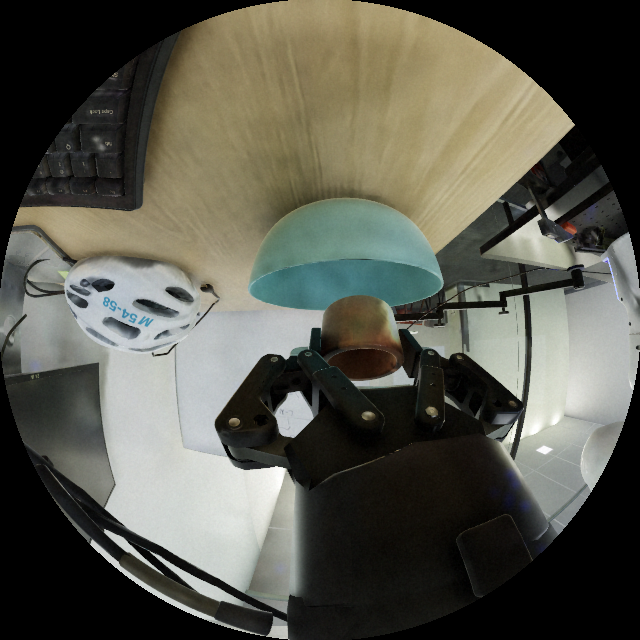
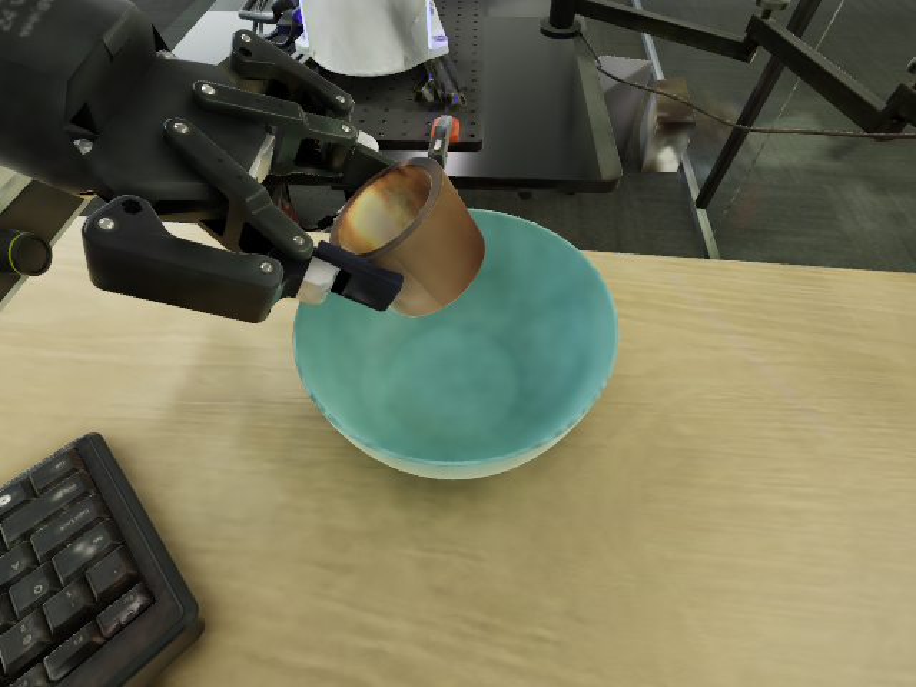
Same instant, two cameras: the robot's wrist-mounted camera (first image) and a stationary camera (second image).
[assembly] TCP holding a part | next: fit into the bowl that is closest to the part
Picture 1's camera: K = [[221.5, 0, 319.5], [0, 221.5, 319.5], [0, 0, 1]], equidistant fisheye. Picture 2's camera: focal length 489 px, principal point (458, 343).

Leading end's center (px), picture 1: (358, 317)
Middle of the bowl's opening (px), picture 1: (346, 294)
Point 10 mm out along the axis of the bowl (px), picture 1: (346, 305)
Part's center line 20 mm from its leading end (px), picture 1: (359, 338)
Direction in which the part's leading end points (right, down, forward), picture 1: [0.05, -0.80, 0.60]
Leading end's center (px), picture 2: (435, 270)
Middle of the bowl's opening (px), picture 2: (456, 312)
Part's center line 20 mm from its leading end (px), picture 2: (413, 244)
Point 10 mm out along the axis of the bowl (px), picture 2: (456, 299)
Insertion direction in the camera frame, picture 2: [0.00, 0.59, 0.81]
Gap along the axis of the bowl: 22.1 mm
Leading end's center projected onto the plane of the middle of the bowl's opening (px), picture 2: (436, 299)
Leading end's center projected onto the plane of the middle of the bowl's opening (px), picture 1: (356, 291)

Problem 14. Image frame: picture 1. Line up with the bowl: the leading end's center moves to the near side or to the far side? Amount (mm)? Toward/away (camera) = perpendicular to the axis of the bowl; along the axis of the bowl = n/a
10.4 mm to the far side

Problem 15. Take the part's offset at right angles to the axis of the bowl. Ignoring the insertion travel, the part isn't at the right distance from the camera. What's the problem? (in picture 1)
It's too close to the camera.

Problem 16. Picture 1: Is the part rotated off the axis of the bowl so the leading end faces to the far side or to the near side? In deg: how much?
30.3 deg to the far side

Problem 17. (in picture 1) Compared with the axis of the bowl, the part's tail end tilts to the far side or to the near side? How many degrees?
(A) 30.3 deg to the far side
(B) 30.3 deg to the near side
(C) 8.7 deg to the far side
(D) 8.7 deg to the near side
B

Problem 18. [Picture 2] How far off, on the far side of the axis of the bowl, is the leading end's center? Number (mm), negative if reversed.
9.2

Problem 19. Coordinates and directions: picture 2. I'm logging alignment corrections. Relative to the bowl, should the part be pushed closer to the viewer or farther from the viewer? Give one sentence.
It should be pushed closer to the viewer.
